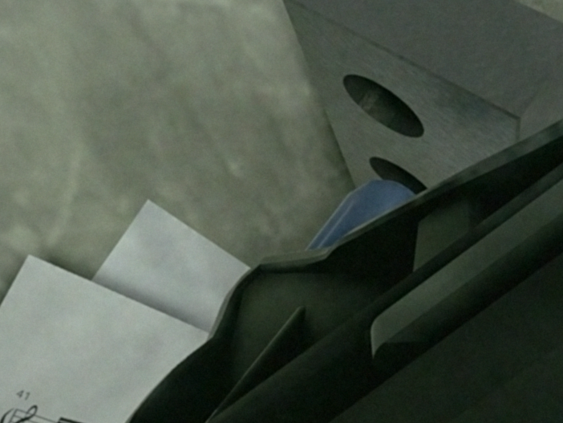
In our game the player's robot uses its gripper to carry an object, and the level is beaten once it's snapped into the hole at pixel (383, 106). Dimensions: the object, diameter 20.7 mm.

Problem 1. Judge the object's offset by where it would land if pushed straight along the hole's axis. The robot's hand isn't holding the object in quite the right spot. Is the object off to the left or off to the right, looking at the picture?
It's off to the right.

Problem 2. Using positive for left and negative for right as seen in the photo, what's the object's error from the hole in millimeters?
-16 mm

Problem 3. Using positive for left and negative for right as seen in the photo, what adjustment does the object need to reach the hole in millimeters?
+16 mm

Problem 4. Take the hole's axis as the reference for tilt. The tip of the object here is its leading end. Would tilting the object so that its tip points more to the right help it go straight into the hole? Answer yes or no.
no

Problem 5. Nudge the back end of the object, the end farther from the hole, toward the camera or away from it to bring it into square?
Away from it

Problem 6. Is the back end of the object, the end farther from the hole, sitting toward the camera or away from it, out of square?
Toward the camera

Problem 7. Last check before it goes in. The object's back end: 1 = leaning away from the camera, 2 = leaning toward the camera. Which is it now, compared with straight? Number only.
2
